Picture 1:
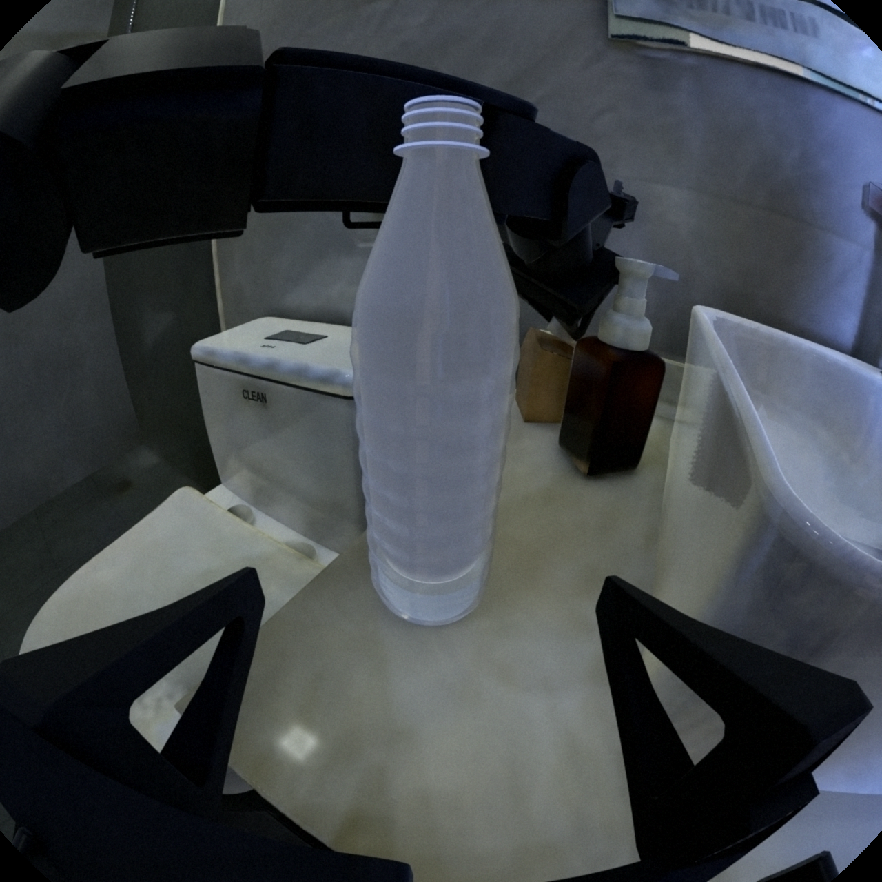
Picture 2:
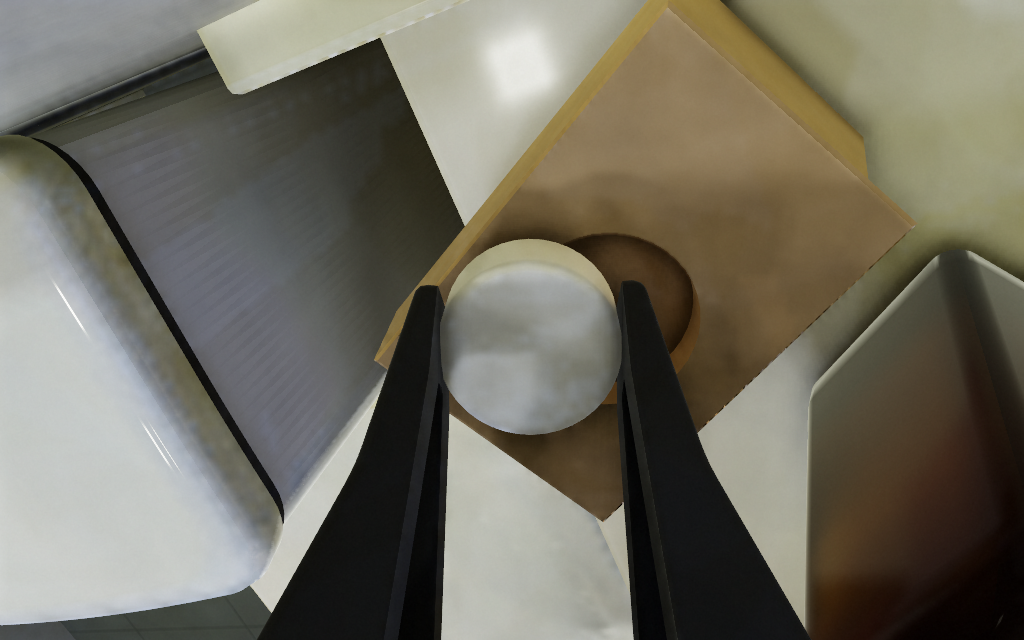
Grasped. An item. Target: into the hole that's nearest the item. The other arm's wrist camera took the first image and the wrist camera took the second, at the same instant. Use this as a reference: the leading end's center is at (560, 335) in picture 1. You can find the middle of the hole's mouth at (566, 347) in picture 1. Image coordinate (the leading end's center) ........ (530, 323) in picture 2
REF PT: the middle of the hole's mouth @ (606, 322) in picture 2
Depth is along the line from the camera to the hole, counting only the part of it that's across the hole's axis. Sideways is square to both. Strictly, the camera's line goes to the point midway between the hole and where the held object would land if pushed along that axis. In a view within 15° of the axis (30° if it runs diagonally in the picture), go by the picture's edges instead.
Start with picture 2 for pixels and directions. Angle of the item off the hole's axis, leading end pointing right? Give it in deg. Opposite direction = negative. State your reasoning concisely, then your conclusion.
Leading end at (530, 323)
10 mm back along its center line: (529, 342)
If it were straight, that would be at (528, 346)
The difference has a component of 1.2 px right
At about 6.02 px/mm, that's 1.2 / 6.02 = 0.2 mm
Its back end leans asin(0.2 / 10) = 1° that way, so its leading end points left
Answer: -1
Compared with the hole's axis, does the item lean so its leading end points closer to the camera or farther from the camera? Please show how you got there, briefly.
If it were straight, the item would be seen about 23° from end-on
It's seen about 19° from end-on
Its back end leans 23 - 19 = 4° closer to the camera, so its leading end points farther from the camera
Answer: farther
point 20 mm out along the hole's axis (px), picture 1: (574, 330)
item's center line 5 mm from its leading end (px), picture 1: (562, 331)
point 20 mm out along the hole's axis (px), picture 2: (612, 371)
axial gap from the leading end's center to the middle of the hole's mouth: 6.4 mm
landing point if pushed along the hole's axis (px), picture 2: (531, 309)
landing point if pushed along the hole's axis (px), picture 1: (557, 341)
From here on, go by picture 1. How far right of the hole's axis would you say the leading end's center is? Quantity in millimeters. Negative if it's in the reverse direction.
-11.0
